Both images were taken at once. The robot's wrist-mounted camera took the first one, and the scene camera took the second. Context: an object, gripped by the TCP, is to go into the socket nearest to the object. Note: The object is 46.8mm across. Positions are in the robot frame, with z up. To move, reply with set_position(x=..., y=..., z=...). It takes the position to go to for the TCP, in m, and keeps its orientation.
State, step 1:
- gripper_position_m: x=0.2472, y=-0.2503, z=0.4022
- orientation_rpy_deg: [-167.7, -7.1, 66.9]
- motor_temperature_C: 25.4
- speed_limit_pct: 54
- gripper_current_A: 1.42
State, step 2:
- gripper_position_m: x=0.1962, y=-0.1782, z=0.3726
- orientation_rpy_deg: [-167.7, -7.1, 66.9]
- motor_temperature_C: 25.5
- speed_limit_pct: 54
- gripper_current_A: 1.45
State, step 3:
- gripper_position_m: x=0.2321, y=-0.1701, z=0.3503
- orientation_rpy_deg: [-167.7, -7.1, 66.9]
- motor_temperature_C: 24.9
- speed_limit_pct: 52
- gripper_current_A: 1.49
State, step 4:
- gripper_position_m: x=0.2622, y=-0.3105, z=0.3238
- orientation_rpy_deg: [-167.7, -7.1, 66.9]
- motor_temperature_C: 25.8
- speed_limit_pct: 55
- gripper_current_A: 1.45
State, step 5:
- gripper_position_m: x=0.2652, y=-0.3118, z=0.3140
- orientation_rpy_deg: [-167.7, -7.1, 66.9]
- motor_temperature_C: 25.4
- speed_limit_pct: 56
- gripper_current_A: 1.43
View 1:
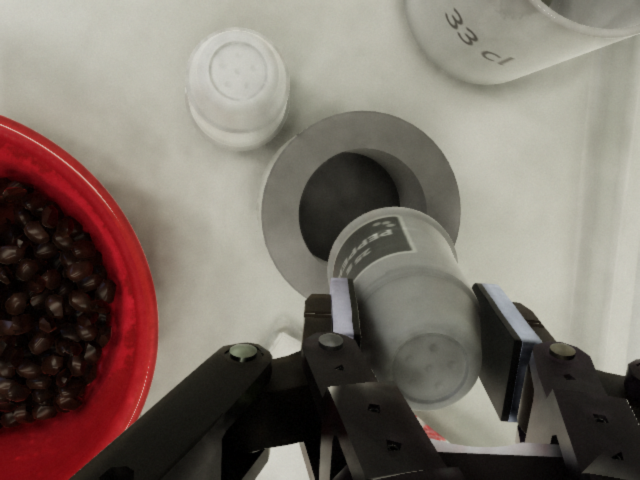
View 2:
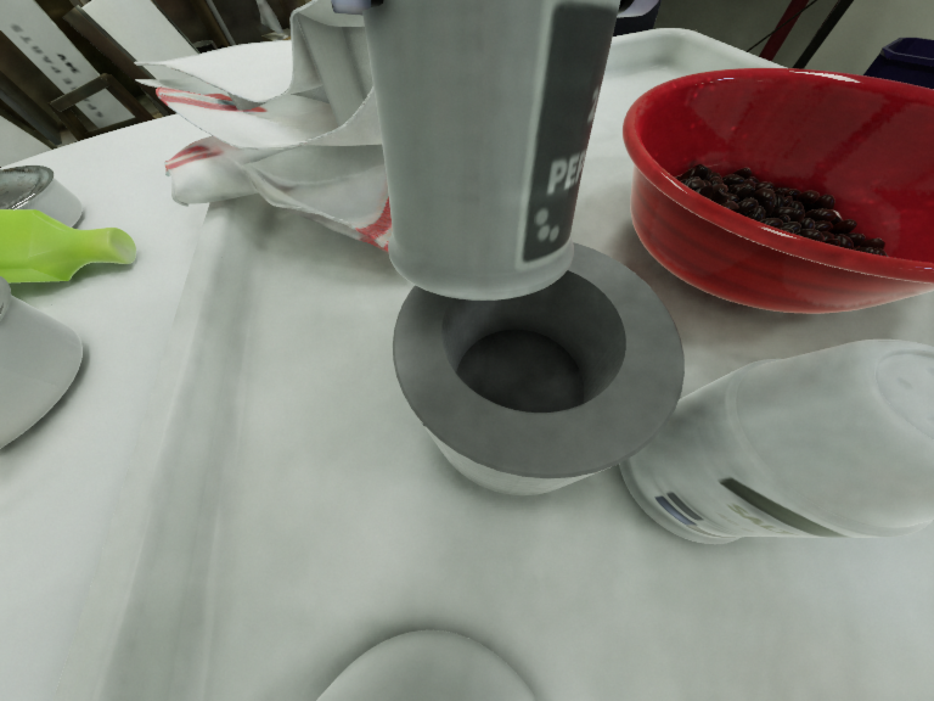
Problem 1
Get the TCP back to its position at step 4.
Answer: set_position(x=0.2622, y=-0.3105, z=0.3238)
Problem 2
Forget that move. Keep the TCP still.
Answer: set_position(x=0.2652, y=-0.3118, z=0.3140)
